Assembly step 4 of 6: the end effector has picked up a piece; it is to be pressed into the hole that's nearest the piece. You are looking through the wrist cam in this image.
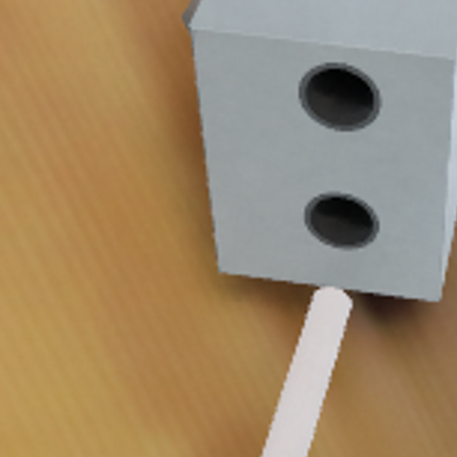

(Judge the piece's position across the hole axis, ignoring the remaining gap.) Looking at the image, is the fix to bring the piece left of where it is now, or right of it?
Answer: The fix is to bring it left.

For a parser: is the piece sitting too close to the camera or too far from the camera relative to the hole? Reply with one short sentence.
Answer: It is too close to the camera.

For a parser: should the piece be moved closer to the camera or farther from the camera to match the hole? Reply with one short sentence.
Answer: It should be moved farther from the camera.

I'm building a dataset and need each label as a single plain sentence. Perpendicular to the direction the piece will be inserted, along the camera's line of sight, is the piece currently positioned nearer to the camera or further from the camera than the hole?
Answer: It is positioned nearer to the camera.

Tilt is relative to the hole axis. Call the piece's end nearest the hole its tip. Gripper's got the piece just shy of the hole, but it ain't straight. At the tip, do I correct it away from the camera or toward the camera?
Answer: Away
